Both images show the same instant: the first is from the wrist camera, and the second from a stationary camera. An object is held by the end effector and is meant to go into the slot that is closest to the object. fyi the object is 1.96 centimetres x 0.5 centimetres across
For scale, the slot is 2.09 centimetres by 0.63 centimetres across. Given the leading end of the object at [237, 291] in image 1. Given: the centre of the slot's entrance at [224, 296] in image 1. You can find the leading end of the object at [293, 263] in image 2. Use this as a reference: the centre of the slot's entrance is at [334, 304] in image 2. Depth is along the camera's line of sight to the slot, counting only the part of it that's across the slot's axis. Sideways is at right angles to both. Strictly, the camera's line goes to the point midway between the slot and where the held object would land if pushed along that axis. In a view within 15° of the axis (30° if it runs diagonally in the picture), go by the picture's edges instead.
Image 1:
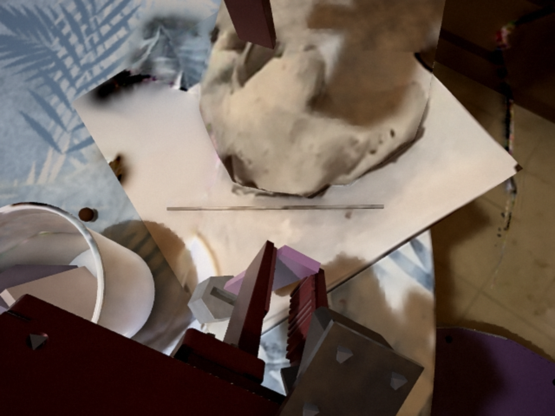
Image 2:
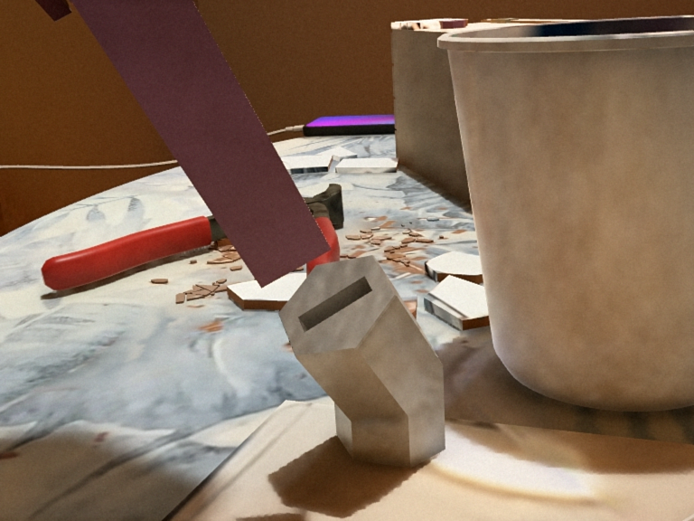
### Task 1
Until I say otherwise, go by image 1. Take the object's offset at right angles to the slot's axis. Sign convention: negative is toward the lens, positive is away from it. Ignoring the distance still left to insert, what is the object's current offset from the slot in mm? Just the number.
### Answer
2.2
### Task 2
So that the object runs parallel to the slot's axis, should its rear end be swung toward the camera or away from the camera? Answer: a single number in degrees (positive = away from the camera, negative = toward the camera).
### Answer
5
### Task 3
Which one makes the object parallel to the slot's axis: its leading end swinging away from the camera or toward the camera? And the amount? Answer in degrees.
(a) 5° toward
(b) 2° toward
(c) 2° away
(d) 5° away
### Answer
a
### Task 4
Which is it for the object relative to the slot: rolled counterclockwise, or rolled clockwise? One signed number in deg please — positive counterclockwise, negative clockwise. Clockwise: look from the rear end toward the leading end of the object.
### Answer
1
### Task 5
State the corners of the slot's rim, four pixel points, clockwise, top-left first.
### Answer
[213, 286], [238, 298], [234, 306], [209, 294]
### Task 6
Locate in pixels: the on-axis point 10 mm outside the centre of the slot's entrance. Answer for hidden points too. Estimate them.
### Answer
[229, 294]
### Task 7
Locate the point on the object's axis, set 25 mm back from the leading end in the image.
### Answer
[249, 285]
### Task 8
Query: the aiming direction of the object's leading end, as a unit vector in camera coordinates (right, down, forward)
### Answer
[-0.38, 0.33, 0.87]
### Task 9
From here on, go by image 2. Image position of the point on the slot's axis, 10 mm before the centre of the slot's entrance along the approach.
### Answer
[317, 281]
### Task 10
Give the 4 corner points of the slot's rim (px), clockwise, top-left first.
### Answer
[297, 317], [364, 275], [372, 290], [304, 332]
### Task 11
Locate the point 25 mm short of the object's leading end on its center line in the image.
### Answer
[248, 188]
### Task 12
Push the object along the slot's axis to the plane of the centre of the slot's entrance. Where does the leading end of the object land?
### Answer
[330, 310]
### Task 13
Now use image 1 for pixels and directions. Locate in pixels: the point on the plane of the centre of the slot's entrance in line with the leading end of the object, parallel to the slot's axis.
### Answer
[227, 296]
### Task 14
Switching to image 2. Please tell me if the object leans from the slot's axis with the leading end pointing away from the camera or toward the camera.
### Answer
toward
